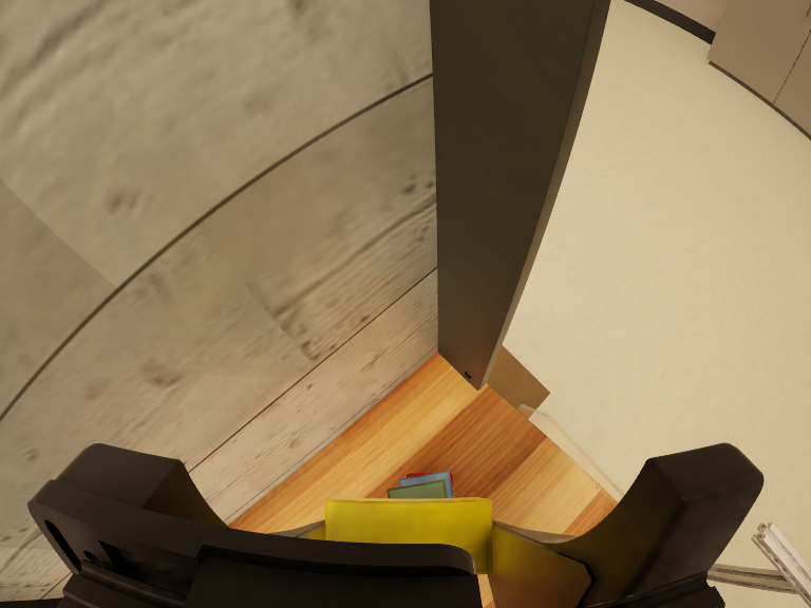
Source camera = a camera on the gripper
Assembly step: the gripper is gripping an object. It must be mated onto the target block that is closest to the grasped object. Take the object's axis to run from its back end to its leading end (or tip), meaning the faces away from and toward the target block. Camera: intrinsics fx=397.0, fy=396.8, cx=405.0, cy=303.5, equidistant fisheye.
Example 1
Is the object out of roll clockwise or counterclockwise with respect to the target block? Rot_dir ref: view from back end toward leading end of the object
clockwise
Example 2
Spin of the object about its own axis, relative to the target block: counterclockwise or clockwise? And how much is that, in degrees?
10 degrees clockwise
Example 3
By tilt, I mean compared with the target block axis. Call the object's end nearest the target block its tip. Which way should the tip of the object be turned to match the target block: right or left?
Right
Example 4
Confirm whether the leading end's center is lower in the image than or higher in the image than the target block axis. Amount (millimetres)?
6.8 mm lower
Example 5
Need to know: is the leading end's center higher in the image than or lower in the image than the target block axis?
lower
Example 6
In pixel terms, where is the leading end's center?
(407, 531)
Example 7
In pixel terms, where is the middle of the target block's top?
(420, 512)
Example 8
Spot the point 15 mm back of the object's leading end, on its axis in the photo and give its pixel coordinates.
(408, 535)
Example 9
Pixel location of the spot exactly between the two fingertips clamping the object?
(406, 529)
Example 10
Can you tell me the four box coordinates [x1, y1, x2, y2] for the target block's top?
[386, 479, 454, 544]
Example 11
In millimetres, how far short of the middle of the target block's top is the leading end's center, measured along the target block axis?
Unclear when looking along the axis: probably 14 to 35 mm. A side view would help.
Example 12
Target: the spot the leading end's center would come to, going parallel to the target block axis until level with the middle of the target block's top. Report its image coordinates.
(411, 525)
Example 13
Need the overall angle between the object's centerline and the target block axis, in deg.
5
